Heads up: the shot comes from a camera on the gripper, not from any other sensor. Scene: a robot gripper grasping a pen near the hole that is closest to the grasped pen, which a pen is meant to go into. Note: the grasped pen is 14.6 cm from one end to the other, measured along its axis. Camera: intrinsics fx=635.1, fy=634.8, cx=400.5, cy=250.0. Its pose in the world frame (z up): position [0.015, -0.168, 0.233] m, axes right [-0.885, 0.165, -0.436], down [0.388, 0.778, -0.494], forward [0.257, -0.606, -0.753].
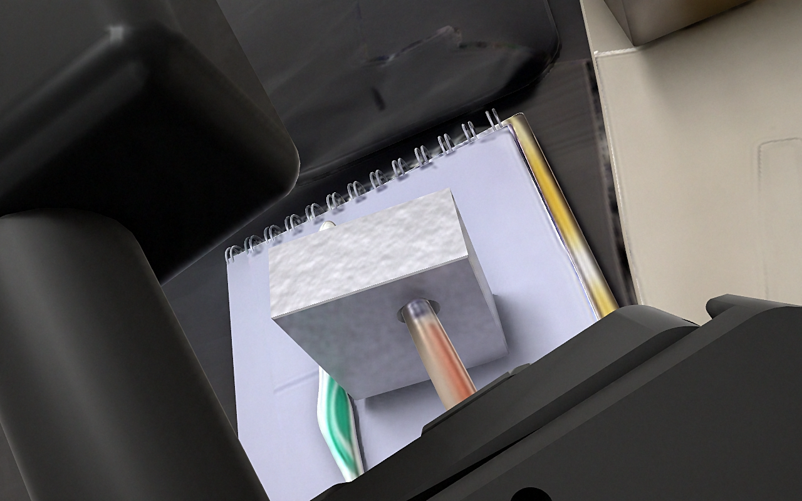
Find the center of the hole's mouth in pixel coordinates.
(418, 311)
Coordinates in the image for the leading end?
(415, 307)
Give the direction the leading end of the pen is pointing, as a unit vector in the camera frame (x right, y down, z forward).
[-0.34, -0.64, 0.69]
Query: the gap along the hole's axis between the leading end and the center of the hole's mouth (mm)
3
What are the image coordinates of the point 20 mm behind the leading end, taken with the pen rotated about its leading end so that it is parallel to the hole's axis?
(426, 364)
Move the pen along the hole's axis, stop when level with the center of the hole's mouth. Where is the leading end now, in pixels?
(413, 299)
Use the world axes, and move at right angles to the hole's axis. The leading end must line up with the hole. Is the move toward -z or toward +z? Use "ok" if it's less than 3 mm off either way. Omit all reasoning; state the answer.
-z
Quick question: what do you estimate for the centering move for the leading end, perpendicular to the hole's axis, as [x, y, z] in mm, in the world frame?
[1.9, 0.0, -7.9]
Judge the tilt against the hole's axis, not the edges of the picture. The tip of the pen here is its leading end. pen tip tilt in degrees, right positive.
-12
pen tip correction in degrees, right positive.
12
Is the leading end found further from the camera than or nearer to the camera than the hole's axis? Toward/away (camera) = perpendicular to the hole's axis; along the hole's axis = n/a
Nearer
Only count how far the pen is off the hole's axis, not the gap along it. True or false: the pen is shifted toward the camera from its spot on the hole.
True
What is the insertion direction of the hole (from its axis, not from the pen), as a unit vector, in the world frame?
[-0.01, -1.00, 0.00]
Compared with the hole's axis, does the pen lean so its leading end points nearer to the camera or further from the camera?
Further
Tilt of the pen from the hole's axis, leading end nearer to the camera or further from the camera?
Further
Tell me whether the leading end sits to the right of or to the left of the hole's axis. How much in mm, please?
1 mm left
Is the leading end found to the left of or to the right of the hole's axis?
Left
